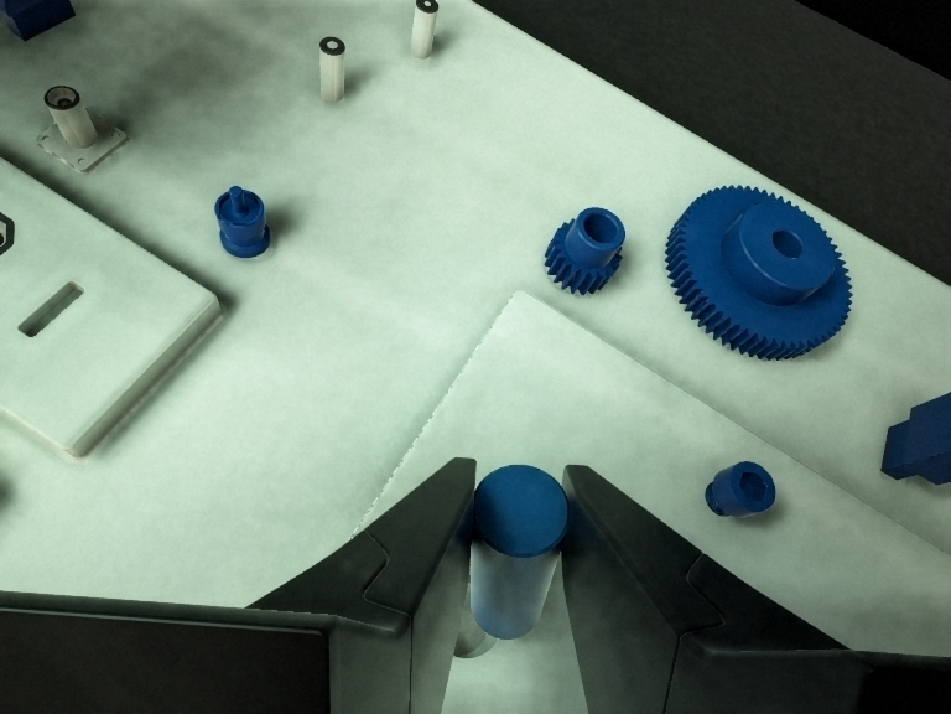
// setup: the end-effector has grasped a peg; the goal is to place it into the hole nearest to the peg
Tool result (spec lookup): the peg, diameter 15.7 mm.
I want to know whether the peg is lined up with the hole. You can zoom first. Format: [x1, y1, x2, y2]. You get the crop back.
[360, 354, 720, 714]
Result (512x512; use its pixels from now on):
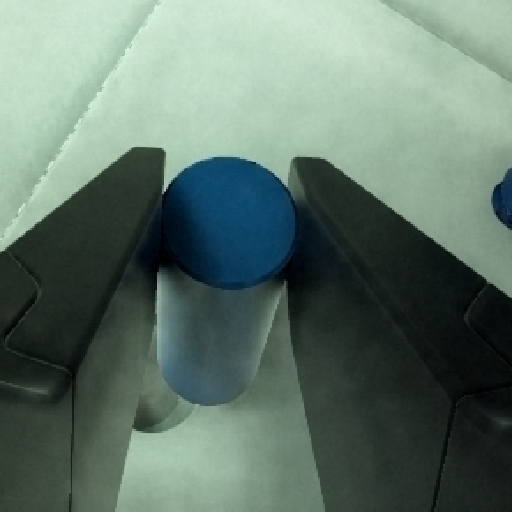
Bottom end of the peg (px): [207, 352]
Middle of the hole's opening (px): [153, 371]
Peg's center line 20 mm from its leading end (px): [214, 308]
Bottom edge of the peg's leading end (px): [209, 407]
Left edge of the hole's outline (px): [98, 371]
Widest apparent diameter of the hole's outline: 118 px
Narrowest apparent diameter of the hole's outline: 106 px
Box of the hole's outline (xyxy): [99, 314, 205, 431]
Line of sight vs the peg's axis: 17°

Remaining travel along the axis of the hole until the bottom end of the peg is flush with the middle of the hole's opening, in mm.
Unclear when looking along the axis: probably 0 to 10 mm. A look from the side would settle it.
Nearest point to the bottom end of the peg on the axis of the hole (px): [156, 370]
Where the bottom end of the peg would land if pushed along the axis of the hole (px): [202, 353]

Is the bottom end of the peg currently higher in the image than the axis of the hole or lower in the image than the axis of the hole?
Higher

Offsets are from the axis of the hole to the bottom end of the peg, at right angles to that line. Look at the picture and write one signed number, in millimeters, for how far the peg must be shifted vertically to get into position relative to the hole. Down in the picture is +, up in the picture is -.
+2.6 mm

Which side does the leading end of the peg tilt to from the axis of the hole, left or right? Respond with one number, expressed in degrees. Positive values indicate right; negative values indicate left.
11

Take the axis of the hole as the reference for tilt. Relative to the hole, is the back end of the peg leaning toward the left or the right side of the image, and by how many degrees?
Toward the left side, 11 degrees

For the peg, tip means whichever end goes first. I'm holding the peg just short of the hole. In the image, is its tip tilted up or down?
Down
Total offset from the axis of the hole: 8.4 mm
